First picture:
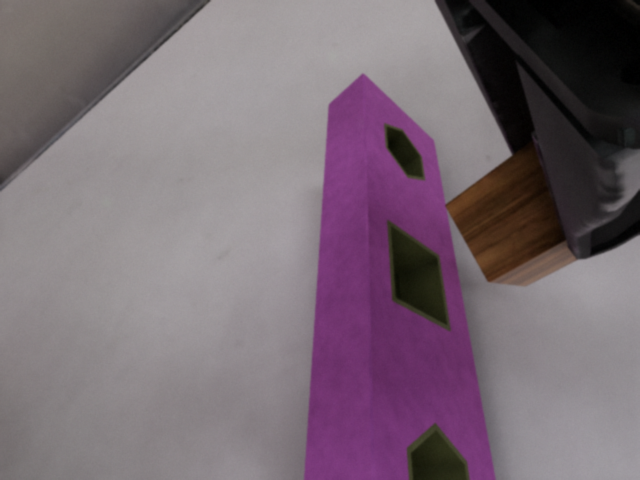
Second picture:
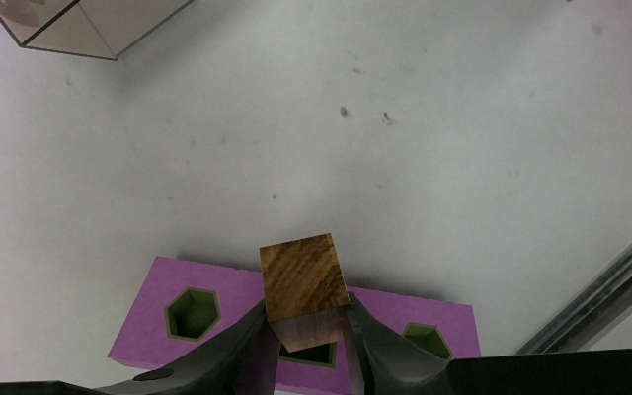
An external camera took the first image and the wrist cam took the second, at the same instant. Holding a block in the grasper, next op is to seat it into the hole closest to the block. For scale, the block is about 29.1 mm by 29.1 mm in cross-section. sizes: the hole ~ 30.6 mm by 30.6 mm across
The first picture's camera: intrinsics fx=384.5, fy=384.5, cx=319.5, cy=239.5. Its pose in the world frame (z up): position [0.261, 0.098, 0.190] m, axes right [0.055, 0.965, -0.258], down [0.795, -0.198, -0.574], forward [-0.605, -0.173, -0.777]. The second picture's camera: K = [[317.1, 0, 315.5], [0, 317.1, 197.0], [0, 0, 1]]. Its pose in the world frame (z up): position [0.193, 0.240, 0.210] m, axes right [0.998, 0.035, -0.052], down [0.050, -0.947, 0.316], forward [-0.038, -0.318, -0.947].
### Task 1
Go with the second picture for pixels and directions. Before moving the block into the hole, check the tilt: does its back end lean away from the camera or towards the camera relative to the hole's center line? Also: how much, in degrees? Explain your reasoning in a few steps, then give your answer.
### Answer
Leading end at [311, 316]
50 mm back along its center line: [303, 282]
If it were straight, that would be at [322, 275]
The difference has a component of 10.4 px towards the camera
At about 2.38 px/mm, that's 10.4 / 2.38 = 4.4 mm
Its back end leans asin(4.4 / 50) = 5° that way, so its leading end points away from the camera
Answer: towards, 5°
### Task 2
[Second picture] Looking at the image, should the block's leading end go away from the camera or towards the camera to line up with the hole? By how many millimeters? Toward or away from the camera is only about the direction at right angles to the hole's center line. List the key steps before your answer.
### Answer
The second picture: leading end at [311, 316], hole at [308, 331]
The first picture: leading end at [485, 247], hole at [418, 275]
Let g be the gap along the axis, d the offset away from the second picture's camera, and s the offset to the right in the second picture
s ≈ -0.3 mm
In the second picture it looks 7.5 mm out along the axis: 0.27 g + 0.96 d = 7.5
In the first picture it looks 23.9 mm out along the axis: 0.88 g + 0.35 d - 0.32 s = 23.9
Solving: g = 27.0 mm, d = 0.2 mm
Answer: towards, 0.2 mm
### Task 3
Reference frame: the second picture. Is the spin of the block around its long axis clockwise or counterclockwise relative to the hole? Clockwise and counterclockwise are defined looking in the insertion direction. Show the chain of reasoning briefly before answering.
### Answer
Across its leading end, its midline runs from [284, 322] to [338, 309]
Matched to the hole, that would run from [284, 313] to [339, 319]
So it's rolled about 19° counterclockwise
Answer: counterclockwise
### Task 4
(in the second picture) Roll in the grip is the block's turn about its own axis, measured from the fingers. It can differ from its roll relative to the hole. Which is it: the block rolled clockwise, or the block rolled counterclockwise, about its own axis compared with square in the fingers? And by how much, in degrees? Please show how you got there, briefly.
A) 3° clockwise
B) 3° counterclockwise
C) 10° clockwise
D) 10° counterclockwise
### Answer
Across its leading end, its midline runs from [284, 322] to [338, 309]
Square in the fingers, that would run from [283, 317] to [339, 315]
So it's rolled about 10° counterclockwise
Answer: D
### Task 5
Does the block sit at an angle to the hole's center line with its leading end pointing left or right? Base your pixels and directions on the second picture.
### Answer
right
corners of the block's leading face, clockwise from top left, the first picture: [443, 204], [483, 219], [524, 287], [487, 283]
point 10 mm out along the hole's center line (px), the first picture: [441, 265]
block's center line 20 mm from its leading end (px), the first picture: [541, 212]
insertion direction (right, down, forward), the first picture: [-0.67, 0.40, 0.62]
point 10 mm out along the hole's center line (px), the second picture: [309, 326]
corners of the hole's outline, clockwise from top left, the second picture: [287, 301], [336, 309], [331, 364], [277, 355]
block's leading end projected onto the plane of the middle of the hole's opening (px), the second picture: [307, 330]
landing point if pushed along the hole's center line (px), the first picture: [419, 274]
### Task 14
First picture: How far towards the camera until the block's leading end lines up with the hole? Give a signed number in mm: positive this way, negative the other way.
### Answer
0.4
